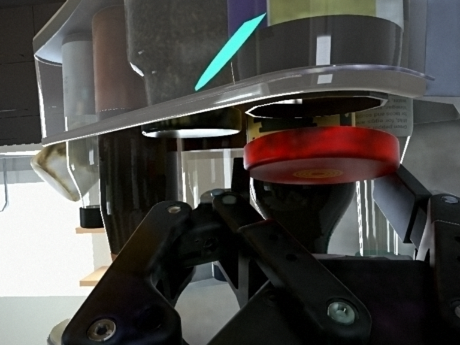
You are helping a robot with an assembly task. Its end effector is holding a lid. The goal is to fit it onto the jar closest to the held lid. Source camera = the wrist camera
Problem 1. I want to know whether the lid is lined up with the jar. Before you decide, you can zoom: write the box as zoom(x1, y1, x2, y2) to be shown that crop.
zoom(220, 20, 460, 260)
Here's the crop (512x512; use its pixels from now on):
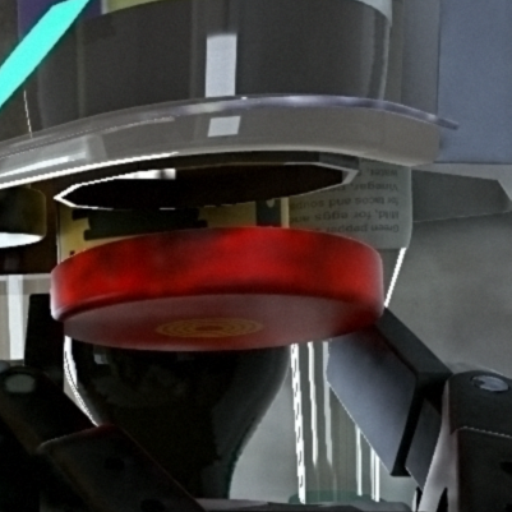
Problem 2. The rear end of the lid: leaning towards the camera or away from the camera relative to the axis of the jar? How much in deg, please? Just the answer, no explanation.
13° towards
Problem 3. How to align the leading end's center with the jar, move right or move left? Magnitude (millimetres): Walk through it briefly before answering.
Leading end at (207, 275), jar at (199, 192)
Gap along the axis ≈ 16.4 mm
Pushed straight on, it lands at (204, 194)
Its miss has a component of 4.2 px right
Scale that way ≈ 5.16 px/mm
Offset = 4.2 / 5.16 = 0.8 mm
Answer: 0.8 mm left
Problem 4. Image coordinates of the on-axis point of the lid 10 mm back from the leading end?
(208, 323)
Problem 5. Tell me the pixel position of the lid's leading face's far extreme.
(207, 307)
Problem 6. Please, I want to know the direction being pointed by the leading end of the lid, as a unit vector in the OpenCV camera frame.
[0.01, -0.98, 0.19]
